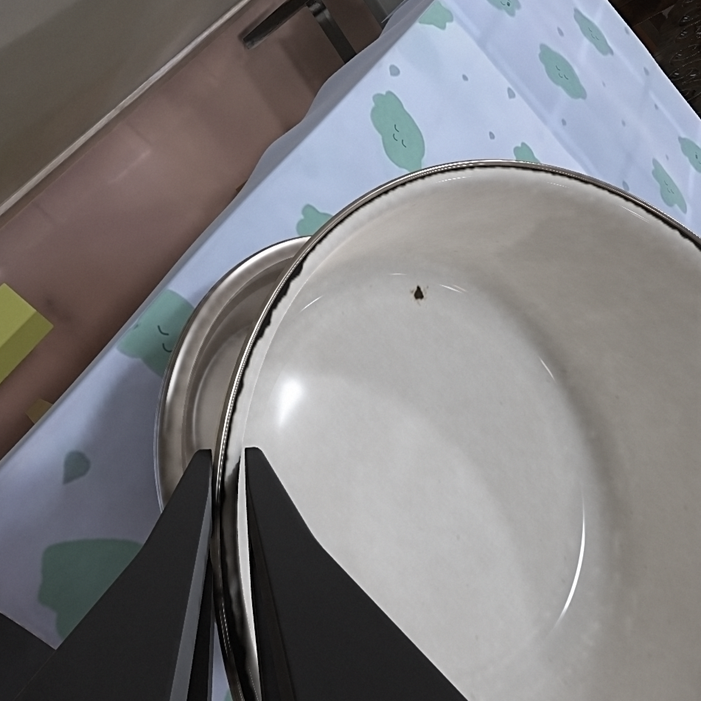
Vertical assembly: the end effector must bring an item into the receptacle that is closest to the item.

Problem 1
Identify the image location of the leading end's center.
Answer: [416, 465]
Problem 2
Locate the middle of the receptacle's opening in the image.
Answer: [355, 429]
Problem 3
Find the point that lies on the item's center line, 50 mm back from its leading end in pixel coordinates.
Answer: [524, 490]
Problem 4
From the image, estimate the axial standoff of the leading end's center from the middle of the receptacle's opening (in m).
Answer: 0.0489 m
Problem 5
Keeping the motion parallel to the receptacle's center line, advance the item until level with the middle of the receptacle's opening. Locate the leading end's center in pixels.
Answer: [330, 448]
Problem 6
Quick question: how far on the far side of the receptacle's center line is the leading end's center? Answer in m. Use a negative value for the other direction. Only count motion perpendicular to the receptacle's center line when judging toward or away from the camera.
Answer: -0.0124
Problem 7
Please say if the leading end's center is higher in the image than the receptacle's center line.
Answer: No
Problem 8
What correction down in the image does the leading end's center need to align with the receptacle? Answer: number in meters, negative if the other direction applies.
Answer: -0.0093
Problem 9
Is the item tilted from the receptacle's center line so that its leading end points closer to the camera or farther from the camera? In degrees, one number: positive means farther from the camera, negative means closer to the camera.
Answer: +14
